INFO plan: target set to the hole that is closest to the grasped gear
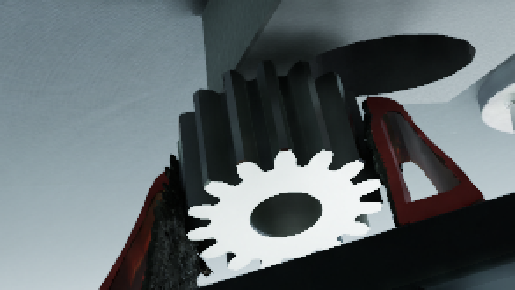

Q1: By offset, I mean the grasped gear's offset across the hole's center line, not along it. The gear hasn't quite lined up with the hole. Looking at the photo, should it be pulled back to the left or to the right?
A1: It should be pulled back to the right.
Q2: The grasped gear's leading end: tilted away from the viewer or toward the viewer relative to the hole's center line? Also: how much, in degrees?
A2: away, 25°
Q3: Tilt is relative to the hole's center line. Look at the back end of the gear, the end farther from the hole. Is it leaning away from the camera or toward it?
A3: Toward it
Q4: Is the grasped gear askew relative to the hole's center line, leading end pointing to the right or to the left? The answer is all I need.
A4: left
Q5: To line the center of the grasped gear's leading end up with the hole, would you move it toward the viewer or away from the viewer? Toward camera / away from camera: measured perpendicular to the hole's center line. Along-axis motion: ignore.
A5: away
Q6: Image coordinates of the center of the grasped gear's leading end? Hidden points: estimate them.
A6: (268, 124)
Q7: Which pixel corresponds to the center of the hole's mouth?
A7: (384, 68)
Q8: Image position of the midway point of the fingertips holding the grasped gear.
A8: (271, 138)
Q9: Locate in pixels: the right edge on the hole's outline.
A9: (475, 55)
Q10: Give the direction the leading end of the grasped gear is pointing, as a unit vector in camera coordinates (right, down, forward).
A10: [-0.18, -0.63, 0.75]
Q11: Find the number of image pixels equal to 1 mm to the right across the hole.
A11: 4.2
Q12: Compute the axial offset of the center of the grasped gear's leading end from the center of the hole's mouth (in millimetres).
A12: 11 mm
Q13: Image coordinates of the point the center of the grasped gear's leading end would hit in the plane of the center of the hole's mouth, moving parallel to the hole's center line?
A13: (263, 80)
